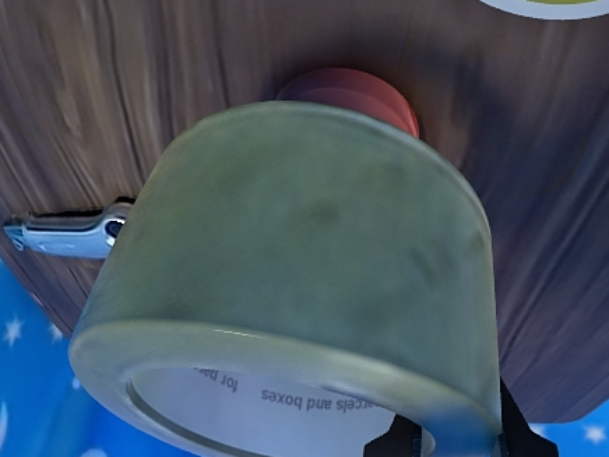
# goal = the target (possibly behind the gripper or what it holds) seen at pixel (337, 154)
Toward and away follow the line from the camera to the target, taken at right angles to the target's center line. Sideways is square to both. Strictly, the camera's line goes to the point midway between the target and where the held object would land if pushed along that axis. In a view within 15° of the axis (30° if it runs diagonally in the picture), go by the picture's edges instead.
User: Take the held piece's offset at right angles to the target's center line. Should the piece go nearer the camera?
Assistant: No
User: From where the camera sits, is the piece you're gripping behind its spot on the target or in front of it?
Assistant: In front
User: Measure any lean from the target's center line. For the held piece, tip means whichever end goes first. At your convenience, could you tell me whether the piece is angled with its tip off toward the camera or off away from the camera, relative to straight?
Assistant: Away
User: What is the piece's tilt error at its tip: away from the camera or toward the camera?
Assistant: The tip is off by 2° away from the camera.
